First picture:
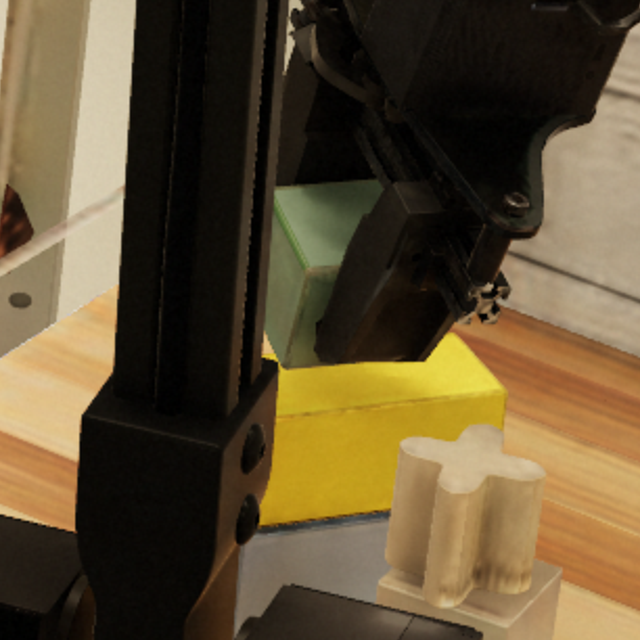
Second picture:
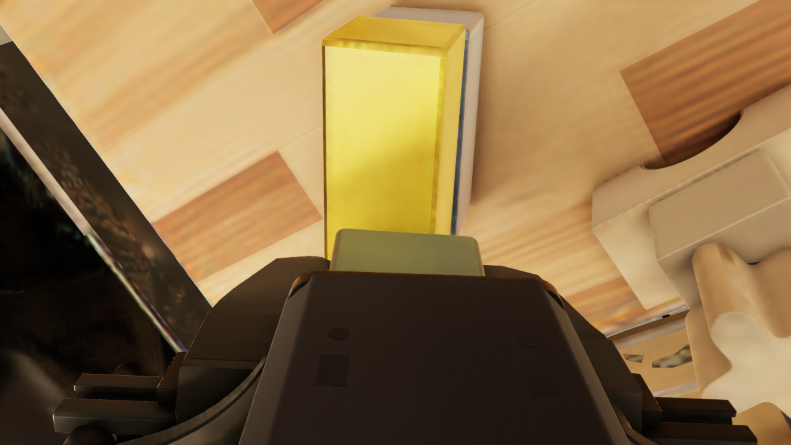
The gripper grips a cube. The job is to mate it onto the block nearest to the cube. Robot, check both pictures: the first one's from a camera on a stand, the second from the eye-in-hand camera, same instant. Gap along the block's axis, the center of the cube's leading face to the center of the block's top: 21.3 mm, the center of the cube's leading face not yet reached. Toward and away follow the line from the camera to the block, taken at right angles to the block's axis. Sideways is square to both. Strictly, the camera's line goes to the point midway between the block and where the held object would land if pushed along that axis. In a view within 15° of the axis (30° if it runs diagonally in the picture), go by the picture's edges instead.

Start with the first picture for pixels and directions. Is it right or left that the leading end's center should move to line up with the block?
right
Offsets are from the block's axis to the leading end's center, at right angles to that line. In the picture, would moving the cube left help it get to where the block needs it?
No
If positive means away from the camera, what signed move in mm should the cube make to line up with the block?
+18.4 mm
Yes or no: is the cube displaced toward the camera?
Yes
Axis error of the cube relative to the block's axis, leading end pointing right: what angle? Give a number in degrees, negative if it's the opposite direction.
-6
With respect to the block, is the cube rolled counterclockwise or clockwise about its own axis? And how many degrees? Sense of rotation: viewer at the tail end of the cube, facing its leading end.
clockwise, 2 degrees
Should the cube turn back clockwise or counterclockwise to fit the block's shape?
counterclockwise
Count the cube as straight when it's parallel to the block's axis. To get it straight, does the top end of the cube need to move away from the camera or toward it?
Away
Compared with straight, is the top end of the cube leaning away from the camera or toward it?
Toward
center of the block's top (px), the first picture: (361, 374)
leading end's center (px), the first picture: (322, 323)
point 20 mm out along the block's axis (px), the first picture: (371, 294)
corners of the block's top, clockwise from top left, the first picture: (211, 357), (455, 329), (510, 390), (263, 420)
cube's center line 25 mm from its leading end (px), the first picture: (345, 237)
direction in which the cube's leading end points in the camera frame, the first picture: [-0.17, 0.74, 0.64]
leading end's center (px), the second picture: (402, 289)
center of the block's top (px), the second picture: (378, 172)
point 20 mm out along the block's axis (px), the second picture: (352, 207)
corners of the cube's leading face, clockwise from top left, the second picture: (337, 225), (477, 234), (461, 347), (332, 339)
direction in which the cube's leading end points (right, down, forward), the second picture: [0.01, -0.46, 0.89]
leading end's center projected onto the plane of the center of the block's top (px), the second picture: (423, 244)
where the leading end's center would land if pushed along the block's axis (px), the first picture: (311, 408)
